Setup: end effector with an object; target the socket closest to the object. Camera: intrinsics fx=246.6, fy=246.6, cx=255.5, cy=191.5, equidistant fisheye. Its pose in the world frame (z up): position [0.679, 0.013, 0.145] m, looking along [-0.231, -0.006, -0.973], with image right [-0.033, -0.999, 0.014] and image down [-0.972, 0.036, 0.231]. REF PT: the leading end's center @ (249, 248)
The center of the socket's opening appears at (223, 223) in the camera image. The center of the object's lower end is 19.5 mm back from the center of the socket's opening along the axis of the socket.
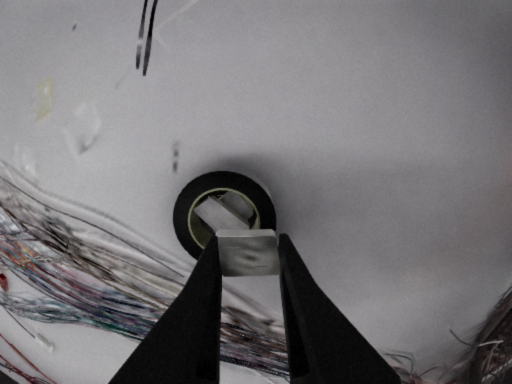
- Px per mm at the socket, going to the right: 1.9
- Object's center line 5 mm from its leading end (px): (249, 253)

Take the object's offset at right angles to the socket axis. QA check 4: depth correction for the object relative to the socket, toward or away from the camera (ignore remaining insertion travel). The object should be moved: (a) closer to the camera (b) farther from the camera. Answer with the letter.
a

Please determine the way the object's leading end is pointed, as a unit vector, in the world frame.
[-0.01, 0.01, -1.00]

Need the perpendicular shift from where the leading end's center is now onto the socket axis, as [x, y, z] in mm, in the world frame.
[5.6, 14.0, 0.0]
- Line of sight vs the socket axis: 21.8 degrees

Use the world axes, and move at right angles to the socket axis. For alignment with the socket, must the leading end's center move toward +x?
Yes

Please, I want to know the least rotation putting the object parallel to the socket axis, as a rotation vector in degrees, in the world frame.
[-1, 0, 0]
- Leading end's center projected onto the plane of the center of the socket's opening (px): (249, 232)
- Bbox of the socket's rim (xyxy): [190, 189, 258, 254]
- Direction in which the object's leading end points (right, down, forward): [-0.03, -0.22, 0.97]
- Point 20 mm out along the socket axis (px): (218, 239)
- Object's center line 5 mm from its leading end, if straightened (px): (249, 253)
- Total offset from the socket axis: 15.1 mm
